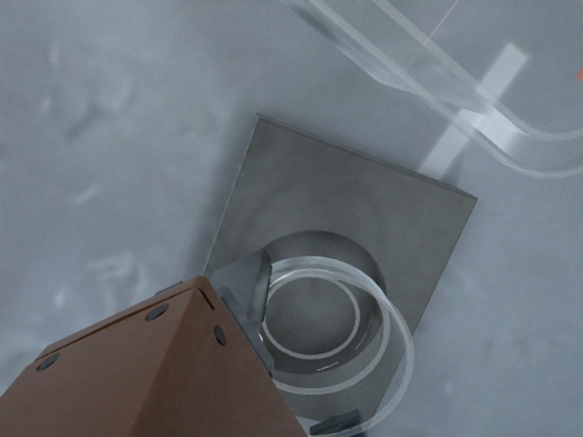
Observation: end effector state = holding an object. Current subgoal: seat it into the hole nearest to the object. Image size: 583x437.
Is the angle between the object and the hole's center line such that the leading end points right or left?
Right
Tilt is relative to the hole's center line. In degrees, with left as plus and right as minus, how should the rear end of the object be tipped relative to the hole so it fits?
-9.3°
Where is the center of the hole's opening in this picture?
(310, 305)
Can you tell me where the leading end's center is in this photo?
(310, 315)
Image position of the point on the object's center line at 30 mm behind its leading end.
(310, 354)
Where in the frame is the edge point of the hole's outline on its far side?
(330, 370)
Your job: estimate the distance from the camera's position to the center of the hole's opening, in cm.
24.4 cm
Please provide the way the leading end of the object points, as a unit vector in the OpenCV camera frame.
[0.04, -0.35, 0.94]
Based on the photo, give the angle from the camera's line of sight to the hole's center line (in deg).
27.8°
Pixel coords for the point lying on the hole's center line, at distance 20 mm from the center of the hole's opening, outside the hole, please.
(316, 325)
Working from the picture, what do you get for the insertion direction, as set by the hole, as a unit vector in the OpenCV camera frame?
[-0.11, -0.28, 0.95]
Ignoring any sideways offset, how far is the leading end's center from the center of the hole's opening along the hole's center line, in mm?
9.5 mm
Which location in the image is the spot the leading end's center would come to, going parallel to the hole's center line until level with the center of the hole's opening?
(307, 306)
